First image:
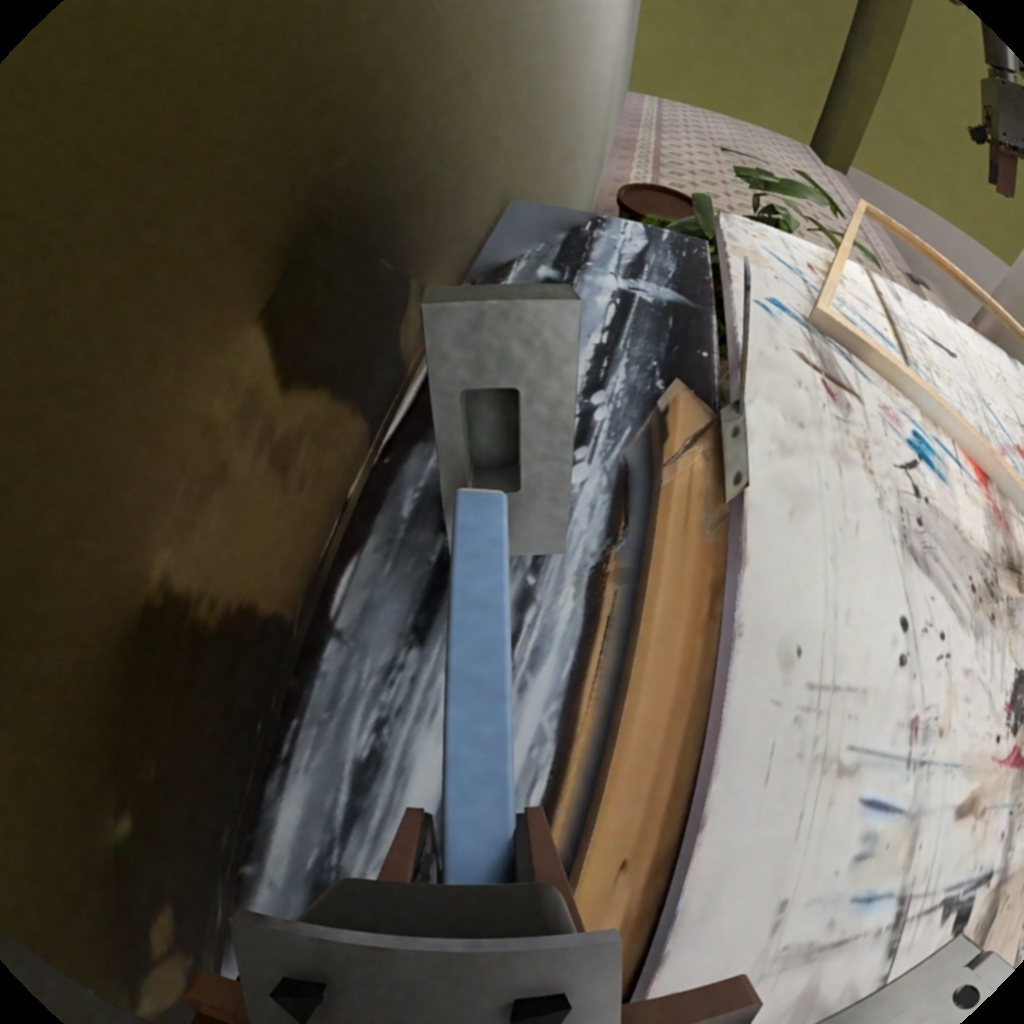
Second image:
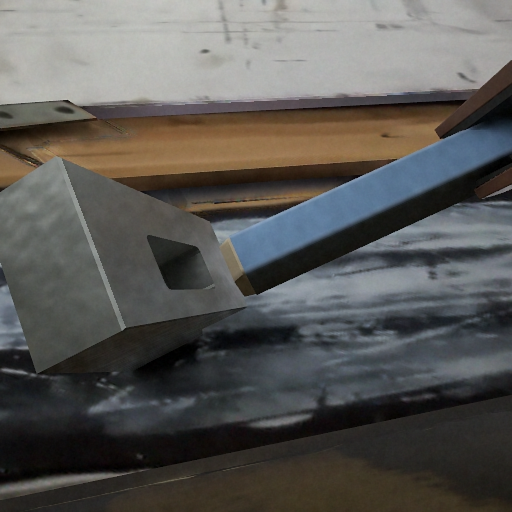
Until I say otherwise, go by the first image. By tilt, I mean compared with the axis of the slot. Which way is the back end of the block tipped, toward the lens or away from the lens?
Away from the lens
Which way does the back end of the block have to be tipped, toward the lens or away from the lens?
Toward the lens
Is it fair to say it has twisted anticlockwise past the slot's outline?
No
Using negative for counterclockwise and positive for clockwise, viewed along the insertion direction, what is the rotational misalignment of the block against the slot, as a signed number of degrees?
+8°
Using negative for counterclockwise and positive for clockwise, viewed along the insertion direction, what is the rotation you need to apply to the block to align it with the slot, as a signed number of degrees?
-8°
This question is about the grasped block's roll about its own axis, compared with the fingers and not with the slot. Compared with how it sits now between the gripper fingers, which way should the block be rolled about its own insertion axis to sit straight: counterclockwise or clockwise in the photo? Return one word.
counterclockwise
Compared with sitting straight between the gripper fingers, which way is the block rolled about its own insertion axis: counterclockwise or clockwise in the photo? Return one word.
clockwise
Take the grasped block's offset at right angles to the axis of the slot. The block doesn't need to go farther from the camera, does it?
No, it doesn't.
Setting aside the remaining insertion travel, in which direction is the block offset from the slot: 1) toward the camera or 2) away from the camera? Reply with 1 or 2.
2
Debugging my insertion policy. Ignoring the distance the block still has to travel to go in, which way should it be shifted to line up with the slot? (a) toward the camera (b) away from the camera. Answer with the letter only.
a
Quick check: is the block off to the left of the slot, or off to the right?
It's off to the left.
